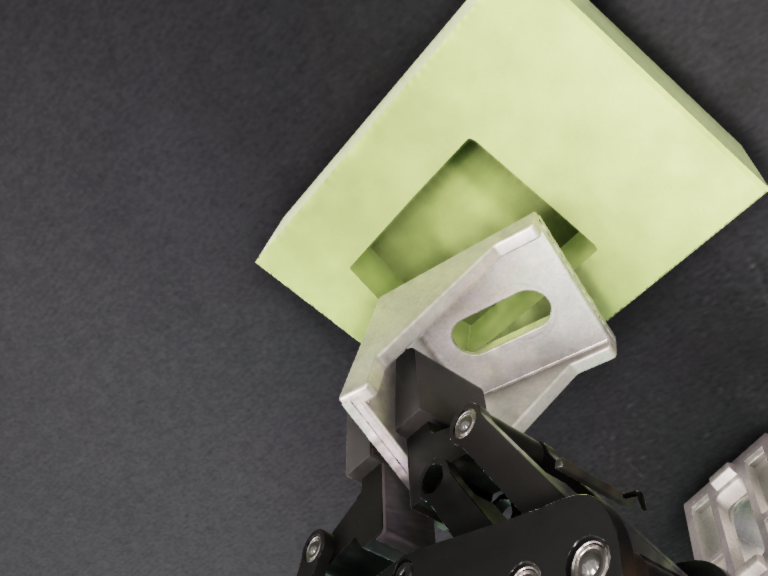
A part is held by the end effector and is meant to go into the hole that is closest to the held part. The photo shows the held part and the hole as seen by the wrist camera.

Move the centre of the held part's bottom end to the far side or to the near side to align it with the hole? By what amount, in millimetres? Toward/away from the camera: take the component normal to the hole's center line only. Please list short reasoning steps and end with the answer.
Leading end at (493, 313), hole at (465, 261)
Gap along the axis ≈ 3.4 mm
Pushed straight in, it lands at (494, 305)
Its miss has a component of 40.5 px to the far side
Scale that way ≈ 3.97 px/mm
Offset = 40.5 / 3.97 = 10.2 mm
So: near side, 10.2 mm

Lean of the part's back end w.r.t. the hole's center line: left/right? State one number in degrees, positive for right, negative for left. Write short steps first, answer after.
Leading end at (493, 313)
30 mm back along its center line: (485, 392)
If it were straight, that would be at (487, 396)
The difference has a component of 2.4 px left
At about 5.41 px/mm, that's 2.4 / 5.41 = 0.4 mm
Its back end leans asin(0.4 / 30) = 1° that way, so its leading end points right
So: -1

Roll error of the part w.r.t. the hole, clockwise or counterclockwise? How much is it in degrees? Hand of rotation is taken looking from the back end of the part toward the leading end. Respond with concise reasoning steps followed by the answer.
Across its leading end, its midline runs from (425, 346) to (567, 277)
Matched to the hole, that would run from (439, 361) to (552, 260)
So it's rolled about 16° clockwise
So: clockwise, 16 deg

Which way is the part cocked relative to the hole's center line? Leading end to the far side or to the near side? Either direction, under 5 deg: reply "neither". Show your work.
If it were straight, the part would be seen about 31° from end-on
It's seen about 30° from end-on
Its back end leans 31 - 30 = 1° to the near side, so its leading end points to the far side
So: neither

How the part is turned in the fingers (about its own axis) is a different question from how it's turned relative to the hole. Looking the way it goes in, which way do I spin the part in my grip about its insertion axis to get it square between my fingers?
Counterclockwise

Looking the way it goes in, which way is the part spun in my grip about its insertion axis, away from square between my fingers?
Clockwise
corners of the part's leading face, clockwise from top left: (415, 333), (558, 262), (576, 291), (434, 359)
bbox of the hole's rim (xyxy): [341, 136, 599, 367]
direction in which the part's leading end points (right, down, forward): [0.17, -0.47, 0.87]
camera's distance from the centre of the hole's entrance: 17.6 cm
